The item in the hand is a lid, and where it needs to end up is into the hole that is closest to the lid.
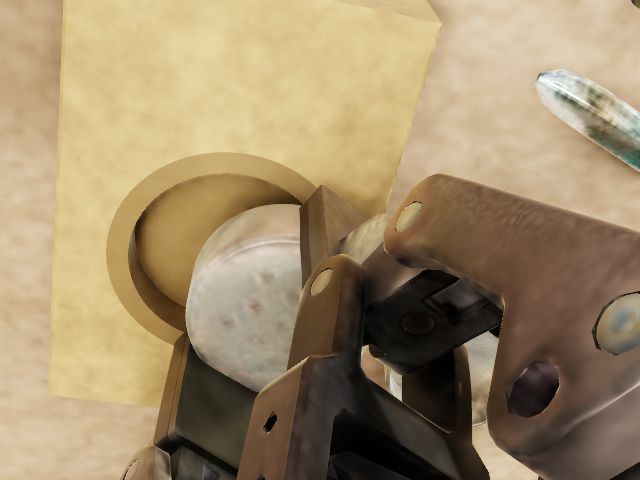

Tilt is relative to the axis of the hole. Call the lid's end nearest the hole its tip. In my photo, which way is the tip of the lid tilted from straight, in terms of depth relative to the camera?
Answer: Away from the camera

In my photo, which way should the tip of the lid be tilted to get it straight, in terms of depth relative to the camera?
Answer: Toward the camera

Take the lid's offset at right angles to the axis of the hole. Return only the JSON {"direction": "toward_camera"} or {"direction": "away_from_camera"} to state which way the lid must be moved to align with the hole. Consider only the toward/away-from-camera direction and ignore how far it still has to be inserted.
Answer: {"direction": "toward_camera"}

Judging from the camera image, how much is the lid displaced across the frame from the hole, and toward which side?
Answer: 12 mm toward the right

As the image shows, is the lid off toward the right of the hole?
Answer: Yes

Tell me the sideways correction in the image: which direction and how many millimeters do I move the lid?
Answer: Left, 12 mm
